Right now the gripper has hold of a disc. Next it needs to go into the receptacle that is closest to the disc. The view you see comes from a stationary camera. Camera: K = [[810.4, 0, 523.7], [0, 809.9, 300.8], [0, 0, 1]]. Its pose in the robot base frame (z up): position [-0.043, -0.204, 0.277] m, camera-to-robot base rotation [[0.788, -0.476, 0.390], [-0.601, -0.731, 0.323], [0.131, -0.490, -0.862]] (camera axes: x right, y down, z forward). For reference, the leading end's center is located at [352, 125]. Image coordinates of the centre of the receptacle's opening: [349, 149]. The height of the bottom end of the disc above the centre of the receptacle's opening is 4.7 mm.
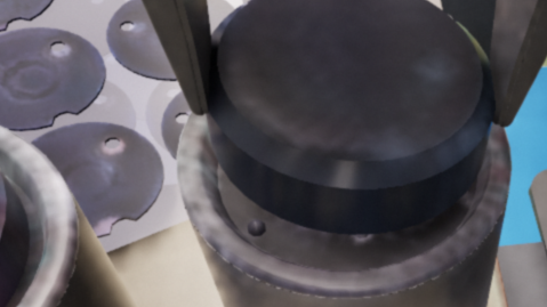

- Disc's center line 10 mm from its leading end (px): [353, 91]
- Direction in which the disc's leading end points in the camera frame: [-0.20, 0.52, 0.83]
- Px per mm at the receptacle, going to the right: 4.6
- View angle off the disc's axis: 43°
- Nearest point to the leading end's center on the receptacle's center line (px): [348, 134]
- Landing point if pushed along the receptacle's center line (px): [353, 139]
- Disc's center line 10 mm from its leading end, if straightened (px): [350, 92]

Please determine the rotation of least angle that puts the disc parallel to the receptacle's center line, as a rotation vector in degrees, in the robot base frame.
[0, -4, 0]

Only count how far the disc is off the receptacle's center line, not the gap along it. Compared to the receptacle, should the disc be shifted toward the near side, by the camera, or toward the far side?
Toward the near side, 2.7 mm.

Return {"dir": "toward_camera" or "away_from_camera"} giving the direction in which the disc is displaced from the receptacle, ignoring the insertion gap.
{"dir": "away_from_camera"}

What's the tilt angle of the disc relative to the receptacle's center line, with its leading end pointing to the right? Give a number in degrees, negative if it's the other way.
-4

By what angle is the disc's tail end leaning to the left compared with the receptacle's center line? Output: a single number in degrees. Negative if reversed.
-4

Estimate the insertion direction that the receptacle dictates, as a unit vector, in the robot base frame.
[0.00, 0.00, -1.00]

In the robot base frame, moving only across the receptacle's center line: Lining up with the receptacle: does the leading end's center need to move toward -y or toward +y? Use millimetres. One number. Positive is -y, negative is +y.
1.8

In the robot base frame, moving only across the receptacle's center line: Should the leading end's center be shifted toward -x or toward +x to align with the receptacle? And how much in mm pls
2.3 mm -x

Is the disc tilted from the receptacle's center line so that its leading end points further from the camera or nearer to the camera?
Nearer

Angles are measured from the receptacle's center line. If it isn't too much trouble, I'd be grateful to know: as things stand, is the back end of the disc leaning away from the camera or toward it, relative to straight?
Away
